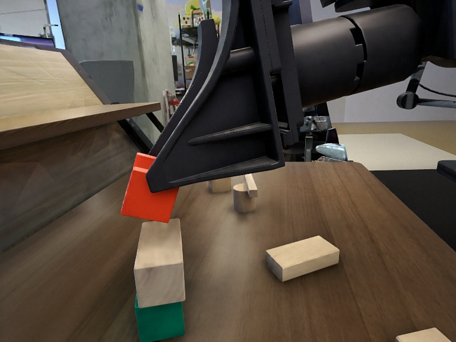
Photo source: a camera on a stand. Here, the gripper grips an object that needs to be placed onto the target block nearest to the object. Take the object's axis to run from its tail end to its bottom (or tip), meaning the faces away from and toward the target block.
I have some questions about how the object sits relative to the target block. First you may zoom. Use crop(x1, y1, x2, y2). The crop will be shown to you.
crop(100, 160, 240, 300)
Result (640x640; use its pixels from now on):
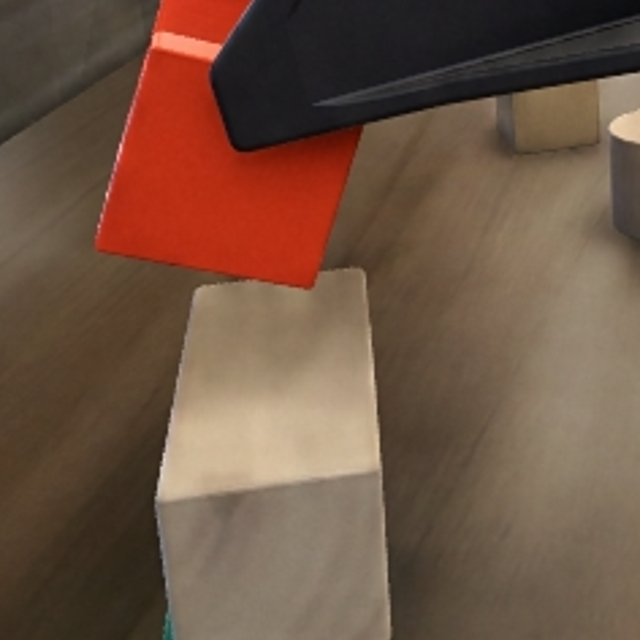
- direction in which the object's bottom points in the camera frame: [-0.29, 0.94, 0.16]
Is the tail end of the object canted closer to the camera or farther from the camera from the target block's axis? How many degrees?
farther, 1 deg
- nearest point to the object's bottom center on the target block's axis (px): x=257, y=225
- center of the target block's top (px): x=274, y=363
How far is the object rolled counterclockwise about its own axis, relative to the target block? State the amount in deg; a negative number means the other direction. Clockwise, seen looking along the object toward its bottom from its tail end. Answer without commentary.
3
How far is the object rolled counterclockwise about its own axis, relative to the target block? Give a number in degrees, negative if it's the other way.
3
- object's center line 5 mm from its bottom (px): x=217, y=167
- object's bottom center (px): x=209, y=197
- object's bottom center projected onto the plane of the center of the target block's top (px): x=227, y=328
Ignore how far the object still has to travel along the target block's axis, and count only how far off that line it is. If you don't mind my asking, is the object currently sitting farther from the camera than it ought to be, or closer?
farther
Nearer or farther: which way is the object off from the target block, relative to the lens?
Farther
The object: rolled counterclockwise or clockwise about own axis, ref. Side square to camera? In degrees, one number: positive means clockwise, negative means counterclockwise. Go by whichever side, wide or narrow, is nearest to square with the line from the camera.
-4
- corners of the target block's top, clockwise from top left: x=192, y=284, x=365, y=263, x=382, y=465, x=149, y=501
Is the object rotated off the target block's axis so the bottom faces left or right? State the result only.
left
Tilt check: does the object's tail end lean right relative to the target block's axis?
yes
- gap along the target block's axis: 22.9 mm
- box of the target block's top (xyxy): [149, 263, 382, 501]
